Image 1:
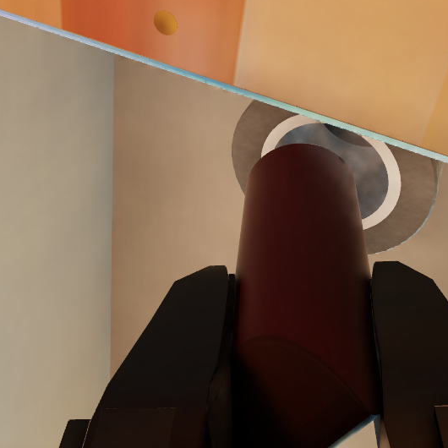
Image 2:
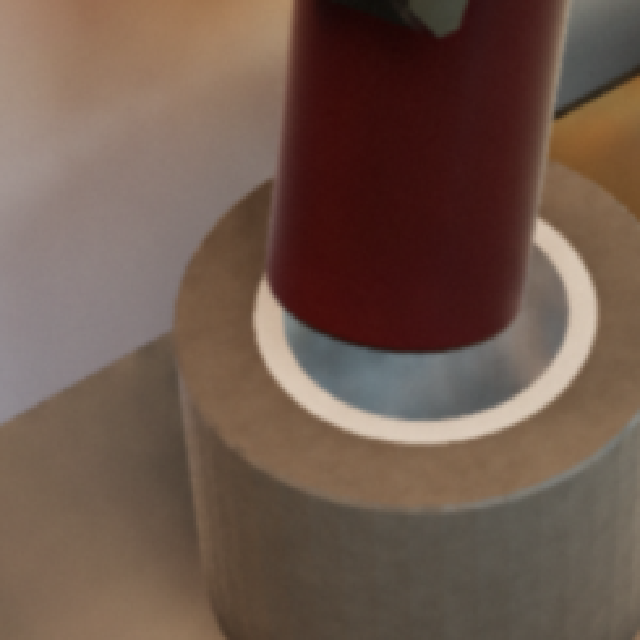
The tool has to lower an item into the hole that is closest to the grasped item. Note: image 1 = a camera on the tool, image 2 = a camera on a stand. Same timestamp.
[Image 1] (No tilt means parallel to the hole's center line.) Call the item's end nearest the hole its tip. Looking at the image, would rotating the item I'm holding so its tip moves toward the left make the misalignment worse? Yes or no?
Yes
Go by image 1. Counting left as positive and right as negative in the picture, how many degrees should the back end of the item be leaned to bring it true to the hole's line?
15°
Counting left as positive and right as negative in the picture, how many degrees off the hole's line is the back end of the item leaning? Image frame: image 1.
-15°
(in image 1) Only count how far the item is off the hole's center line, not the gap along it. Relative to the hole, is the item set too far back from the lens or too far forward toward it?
Too far back from the lens, 1.9 mm.
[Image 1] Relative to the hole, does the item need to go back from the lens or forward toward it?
Forward toward the lens, 1.9 mm.
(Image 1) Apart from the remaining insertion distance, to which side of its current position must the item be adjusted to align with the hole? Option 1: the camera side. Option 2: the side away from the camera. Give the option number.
1
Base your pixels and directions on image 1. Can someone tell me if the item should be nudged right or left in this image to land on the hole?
It should be nudged right.
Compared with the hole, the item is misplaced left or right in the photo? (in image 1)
Left
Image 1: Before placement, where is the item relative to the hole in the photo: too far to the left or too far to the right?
It's too far to the left.
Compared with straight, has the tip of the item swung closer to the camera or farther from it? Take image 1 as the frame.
farther
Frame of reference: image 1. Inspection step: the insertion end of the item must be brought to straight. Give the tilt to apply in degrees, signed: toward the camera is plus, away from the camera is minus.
12°
